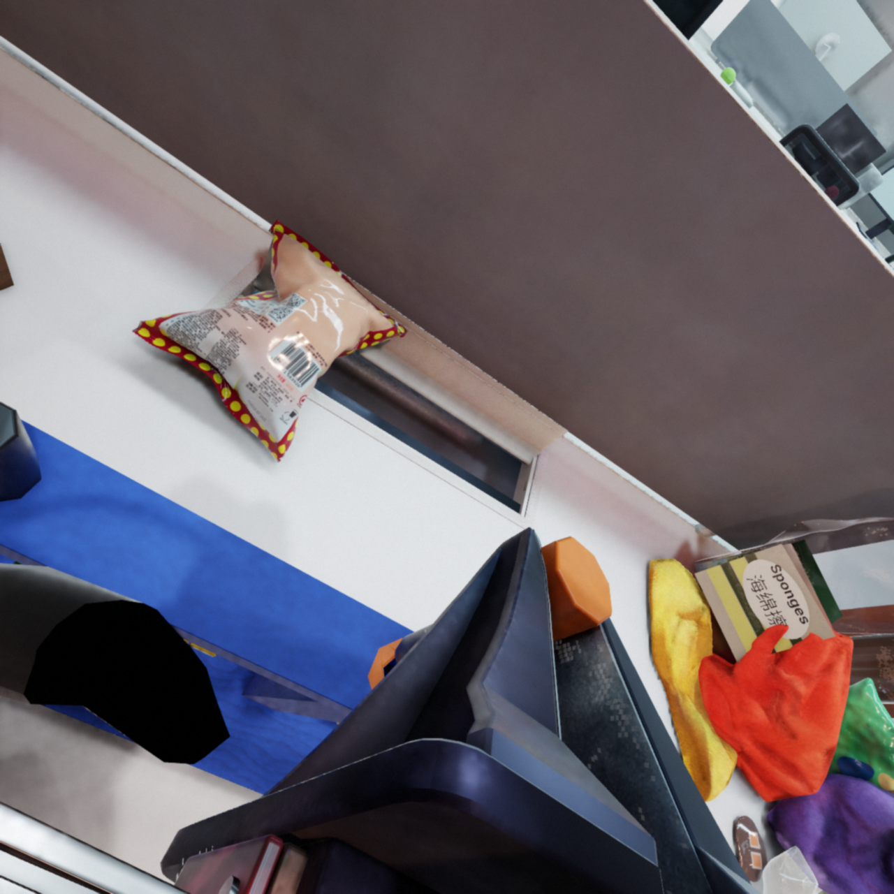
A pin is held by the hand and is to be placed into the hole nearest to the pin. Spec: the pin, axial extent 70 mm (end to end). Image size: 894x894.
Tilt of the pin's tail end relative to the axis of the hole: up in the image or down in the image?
up
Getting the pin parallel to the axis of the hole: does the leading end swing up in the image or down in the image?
up
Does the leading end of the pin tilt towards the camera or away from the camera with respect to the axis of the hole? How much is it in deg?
13° towards
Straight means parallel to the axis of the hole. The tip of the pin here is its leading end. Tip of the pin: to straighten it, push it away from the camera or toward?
Away
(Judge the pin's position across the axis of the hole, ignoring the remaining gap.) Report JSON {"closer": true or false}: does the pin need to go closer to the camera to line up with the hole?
{"closer": false}
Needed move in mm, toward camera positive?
-5.7 mm
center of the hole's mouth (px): [400, 675]
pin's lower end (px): [402, 656]
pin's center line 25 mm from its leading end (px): [455, 633]
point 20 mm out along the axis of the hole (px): [428, 674]
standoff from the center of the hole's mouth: 13.9 mm
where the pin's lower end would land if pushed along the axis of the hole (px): [385, 658]
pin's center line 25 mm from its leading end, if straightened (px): [441, 651]
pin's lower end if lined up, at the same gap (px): [419, 675]
